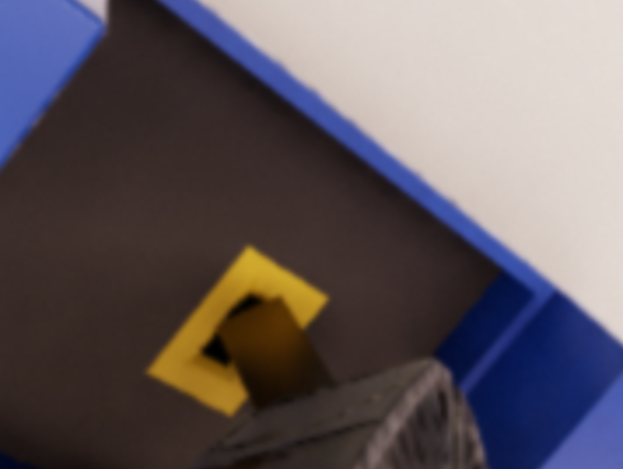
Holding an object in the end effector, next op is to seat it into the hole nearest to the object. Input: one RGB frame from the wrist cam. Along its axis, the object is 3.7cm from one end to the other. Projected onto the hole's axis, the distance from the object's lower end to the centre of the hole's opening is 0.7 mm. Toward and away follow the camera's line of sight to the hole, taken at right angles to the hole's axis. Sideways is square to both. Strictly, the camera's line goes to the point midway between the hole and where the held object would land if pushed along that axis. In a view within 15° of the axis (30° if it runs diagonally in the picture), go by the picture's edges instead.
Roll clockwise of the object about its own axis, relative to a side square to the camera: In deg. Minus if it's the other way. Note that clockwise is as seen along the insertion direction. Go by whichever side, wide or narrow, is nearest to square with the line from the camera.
5
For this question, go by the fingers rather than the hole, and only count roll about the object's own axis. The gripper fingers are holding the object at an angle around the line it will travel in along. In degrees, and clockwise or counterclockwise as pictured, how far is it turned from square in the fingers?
14 degrees, clockwise
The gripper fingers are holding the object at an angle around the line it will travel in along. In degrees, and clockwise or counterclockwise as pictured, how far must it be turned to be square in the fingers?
14 degrees, counterclockwise
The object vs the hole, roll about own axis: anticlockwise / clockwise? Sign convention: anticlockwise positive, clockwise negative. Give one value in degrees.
-31
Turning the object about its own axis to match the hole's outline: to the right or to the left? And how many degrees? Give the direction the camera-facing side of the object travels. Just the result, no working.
31° left
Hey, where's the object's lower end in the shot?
[252, 320]
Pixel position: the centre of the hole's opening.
[239, 335]
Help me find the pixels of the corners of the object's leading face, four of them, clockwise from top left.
[214, 325], [280, 294], [288, 315], [223, 345]
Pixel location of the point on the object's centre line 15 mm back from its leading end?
[280, 371]
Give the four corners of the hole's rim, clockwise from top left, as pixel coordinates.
[250, 289], [285, 311], [229, 379], [192, 359]
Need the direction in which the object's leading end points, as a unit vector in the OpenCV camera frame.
[-0.38, -0.41, 0.83]
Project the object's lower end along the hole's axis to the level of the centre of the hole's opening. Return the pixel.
[251, 317]
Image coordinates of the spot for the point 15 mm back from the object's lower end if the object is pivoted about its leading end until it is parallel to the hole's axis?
[280, 370]
